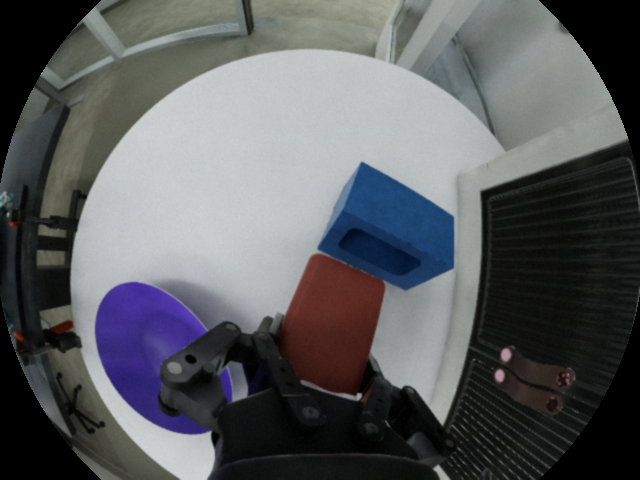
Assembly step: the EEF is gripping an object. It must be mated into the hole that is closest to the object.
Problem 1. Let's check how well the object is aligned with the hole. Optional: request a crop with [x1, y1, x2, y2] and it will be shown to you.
[280, 200, 500, 420]
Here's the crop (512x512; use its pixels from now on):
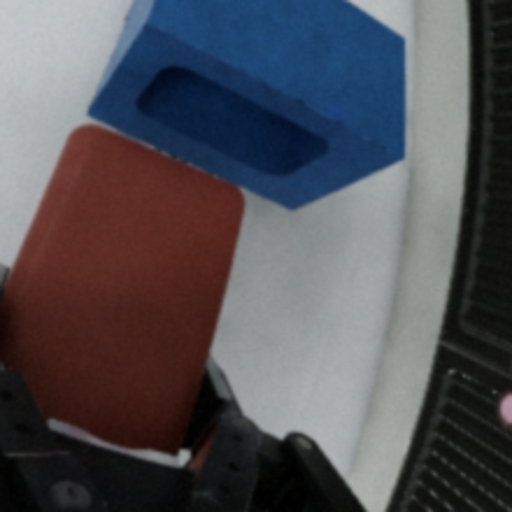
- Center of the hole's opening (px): [231, 127]
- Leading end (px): [153, 167]
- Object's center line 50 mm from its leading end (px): [109, 301]
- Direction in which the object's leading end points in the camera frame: [0.32, -0.78, 0.54]
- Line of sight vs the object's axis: 62.6°
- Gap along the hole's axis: 20.1 mm
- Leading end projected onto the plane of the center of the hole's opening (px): [169, 120]
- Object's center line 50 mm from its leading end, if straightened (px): [106, 301]
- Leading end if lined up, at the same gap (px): [219, 176]
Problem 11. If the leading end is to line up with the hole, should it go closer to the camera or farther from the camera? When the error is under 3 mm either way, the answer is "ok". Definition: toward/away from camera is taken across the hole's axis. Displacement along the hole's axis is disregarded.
Closer
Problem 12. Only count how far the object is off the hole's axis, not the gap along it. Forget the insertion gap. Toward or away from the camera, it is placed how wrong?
Too far away from the camera
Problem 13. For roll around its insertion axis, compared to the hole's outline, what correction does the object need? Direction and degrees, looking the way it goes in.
Clockwise 2.4°
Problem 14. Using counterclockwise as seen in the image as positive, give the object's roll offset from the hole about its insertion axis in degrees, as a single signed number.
2.4
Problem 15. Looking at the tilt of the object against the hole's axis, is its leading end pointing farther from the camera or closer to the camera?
Farther
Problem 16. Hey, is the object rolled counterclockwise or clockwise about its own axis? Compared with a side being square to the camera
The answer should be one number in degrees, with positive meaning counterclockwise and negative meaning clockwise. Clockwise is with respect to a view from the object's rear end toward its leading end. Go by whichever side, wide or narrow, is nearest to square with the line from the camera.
-12.8
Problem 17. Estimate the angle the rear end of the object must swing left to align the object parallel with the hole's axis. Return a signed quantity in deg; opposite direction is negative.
1.1
